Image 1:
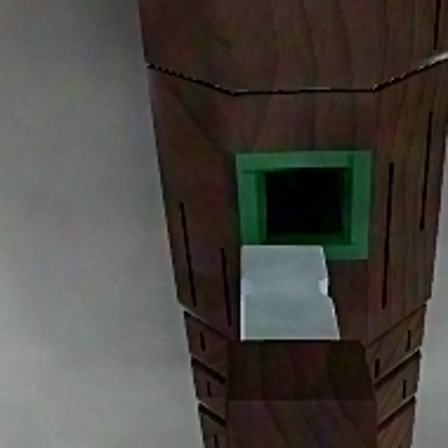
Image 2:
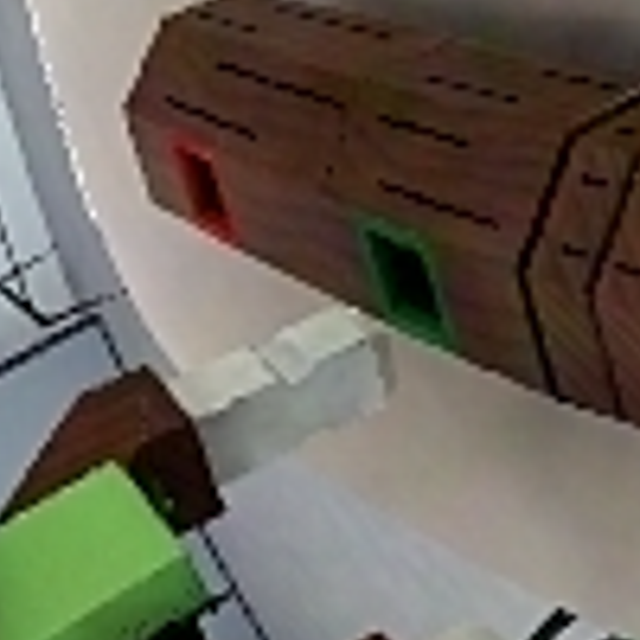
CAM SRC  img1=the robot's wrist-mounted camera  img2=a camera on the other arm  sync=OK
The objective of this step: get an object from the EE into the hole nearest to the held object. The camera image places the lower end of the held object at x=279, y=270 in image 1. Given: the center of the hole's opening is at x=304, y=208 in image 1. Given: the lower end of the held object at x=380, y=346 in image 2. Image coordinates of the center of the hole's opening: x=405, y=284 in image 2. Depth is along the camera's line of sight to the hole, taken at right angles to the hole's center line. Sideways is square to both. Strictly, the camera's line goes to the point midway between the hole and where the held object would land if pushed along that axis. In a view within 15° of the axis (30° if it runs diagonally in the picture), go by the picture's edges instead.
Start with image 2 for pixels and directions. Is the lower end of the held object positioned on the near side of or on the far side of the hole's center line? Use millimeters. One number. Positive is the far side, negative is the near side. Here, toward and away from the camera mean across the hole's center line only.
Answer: -2
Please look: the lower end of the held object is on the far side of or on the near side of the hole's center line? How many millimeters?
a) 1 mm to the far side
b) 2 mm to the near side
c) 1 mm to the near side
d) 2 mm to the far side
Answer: b
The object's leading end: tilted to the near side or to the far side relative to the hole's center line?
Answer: near side
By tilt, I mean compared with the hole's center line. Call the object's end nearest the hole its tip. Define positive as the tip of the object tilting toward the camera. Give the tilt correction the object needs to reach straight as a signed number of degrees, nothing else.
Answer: -6
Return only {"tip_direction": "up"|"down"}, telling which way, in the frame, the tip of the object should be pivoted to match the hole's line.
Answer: {"tip_direction": "up"}
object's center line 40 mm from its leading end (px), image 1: x=295, y=431
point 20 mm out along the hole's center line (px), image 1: x=309, y=281
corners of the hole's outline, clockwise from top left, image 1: x=258, y=172, x=349, y=169, x=347, y=243, x=262, y=245
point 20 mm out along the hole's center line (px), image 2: x=306, y=342
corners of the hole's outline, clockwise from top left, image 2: x=368, y=233, x=420, y=254, x=444, y=335, x=392, y=311
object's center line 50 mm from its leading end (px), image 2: x=91, y=482
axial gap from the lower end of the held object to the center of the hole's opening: 10 mm
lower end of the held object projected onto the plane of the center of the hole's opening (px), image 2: x=430, y=315
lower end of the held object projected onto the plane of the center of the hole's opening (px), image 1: x=279, y=233
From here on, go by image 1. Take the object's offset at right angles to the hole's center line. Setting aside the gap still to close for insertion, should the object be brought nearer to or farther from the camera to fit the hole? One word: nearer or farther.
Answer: nearer
